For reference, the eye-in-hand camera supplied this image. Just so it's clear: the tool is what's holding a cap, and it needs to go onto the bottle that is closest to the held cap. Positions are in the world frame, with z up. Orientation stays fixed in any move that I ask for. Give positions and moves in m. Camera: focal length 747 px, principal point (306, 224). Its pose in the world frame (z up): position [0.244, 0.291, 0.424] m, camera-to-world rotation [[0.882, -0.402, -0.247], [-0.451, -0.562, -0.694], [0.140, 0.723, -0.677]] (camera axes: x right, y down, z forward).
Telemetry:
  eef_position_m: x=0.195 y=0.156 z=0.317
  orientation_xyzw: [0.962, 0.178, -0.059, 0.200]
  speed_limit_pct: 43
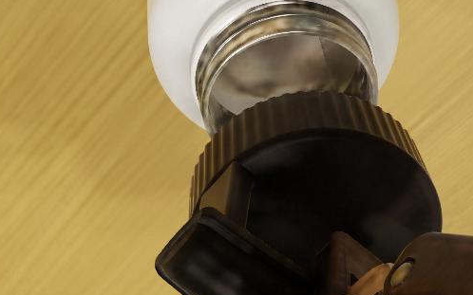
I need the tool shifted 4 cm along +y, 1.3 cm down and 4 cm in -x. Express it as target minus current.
x=-0.040 y=0.040 z=-0.013
